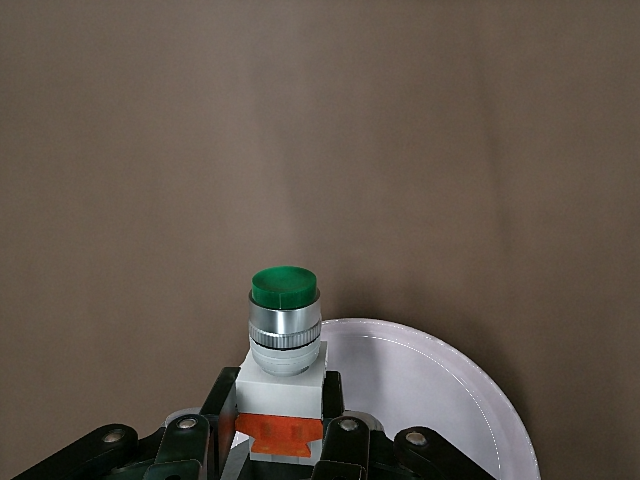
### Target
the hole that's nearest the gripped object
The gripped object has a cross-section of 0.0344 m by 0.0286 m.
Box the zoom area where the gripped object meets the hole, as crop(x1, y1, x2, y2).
crop(120, 130, 470, 480)
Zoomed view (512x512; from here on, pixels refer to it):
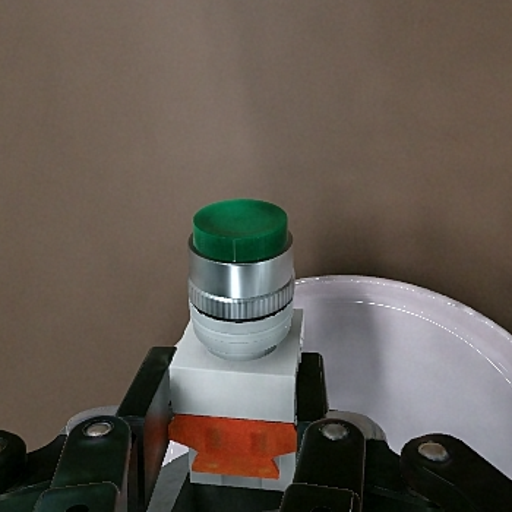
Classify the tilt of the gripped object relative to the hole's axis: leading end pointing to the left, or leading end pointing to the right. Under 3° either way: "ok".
left
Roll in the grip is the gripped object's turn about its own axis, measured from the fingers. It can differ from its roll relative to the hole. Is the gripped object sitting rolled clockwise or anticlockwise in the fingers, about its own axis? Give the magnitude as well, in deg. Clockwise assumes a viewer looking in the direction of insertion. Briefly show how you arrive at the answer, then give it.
Across its leading end, its midline runs from (194, 468) to (296, 477)
Square in the fingers, that would run from (193, 472) to (296, 472)
So it's rolled about 6° clockwise
Final answer: clockwise, 6°
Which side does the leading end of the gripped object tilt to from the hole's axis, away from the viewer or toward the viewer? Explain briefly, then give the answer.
If it were straight, the gripped object would be seen about 63° from end-on
It's seen about 42° from end-on
Its rear end leans 63 - 42 = 21° toward the viewer, so its leading end points away from the viewer
Final answer: away
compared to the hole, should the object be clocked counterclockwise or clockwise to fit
counterclockwise
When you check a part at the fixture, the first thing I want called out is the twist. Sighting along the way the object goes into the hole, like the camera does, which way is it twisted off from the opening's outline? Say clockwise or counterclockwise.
clockwise
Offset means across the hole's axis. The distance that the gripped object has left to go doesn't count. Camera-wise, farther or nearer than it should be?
Nearer
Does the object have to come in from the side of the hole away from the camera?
No
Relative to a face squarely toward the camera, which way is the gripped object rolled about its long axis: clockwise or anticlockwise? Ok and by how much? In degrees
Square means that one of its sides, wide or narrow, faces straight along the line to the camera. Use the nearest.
clockwise, 11°
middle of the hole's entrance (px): (232, 487)
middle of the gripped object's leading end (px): (244, 472)
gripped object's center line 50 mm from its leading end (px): (242, 327)
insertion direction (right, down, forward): [0.17, 0.99, 0.00]
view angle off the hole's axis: 62°
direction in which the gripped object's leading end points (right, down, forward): [-0.01, 0.94, 0.33]
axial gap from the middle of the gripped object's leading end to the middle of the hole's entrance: 11.0 mm
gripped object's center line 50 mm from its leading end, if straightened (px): (215, 304)
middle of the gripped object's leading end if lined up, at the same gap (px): (226, 453)
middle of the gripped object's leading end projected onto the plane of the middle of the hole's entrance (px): (251, 509)
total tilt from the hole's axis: 22°
